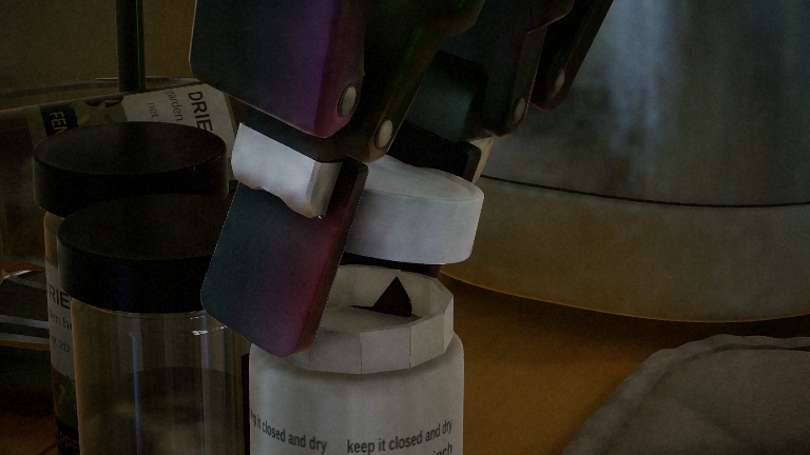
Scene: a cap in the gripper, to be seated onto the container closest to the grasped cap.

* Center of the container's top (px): [356, 297]
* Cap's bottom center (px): [359, 231]
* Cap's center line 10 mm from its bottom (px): [371, 179]
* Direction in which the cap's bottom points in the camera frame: [-0.21, 0.96, 0.19]
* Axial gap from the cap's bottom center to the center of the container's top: 13.1 mm
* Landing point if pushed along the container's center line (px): [360, 298]
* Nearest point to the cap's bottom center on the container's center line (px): [356, 230]
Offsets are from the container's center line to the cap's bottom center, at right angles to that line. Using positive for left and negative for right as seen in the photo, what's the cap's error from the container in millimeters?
-0.7 mm
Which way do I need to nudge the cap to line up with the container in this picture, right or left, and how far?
Left, 0.7 mm
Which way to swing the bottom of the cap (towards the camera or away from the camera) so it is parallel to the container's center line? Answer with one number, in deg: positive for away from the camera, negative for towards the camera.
+7.1
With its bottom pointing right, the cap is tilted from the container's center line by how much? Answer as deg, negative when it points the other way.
-12.1
